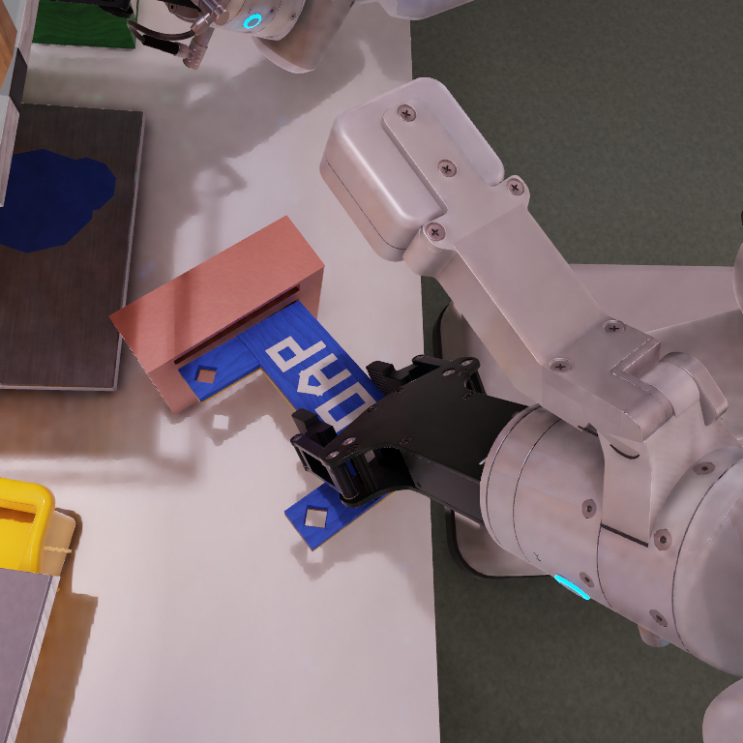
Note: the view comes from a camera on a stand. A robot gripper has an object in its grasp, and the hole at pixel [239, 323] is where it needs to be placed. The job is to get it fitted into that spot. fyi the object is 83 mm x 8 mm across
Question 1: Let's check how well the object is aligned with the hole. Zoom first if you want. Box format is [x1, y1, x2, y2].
[40, 240, 390, 590]
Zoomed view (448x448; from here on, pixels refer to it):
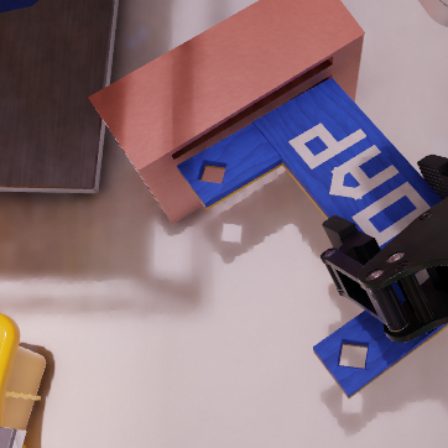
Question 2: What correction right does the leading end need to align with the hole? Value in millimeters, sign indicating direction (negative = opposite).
3
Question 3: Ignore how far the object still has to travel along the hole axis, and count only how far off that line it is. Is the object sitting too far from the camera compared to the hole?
Yes
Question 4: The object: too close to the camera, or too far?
Too far
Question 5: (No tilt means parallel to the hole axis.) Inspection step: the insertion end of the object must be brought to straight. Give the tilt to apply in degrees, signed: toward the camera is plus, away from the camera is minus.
13°
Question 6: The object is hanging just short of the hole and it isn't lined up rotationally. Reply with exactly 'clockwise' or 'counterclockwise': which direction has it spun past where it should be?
clockwise
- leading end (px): (257, 123)
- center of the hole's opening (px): (255, 107)
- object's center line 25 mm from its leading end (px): (288, 160)
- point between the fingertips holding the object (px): (388, 206)
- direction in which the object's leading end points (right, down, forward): [-0.62, -0.68, 0.38]
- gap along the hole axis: 4 mm
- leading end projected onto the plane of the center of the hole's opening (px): (253, 117)
